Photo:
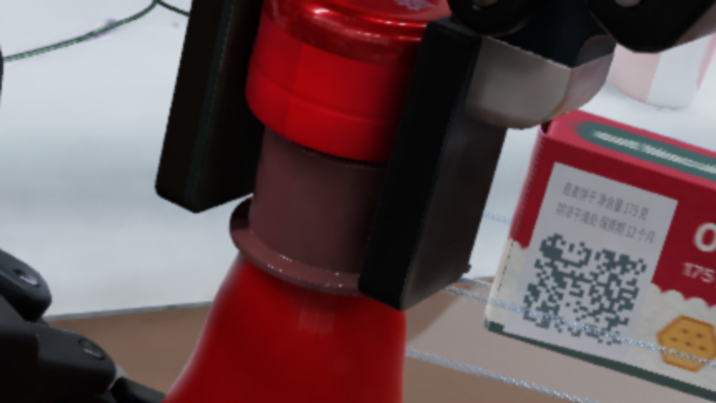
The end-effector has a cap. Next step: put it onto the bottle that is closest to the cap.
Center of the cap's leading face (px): (345, 115)
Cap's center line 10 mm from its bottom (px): (359, 48)
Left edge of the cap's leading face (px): (245, 91)
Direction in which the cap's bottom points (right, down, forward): [-0.24, 0.83, 0.51]
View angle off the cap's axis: 67 degrees
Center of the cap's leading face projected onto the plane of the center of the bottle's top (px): (342, 129)
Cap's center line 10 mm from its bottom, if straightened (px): (359, 48)

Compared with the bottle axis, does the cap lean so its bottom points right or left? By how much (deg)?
0 degrees

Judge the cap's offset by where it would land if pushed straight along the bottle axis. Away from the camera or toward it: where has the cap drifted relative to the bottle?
Toward it

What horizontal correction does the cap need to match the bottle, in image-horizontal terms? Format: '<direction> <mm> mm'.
right 1.3 mm

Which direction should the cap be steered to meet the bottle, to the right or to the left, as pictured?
It should be steered to the right.
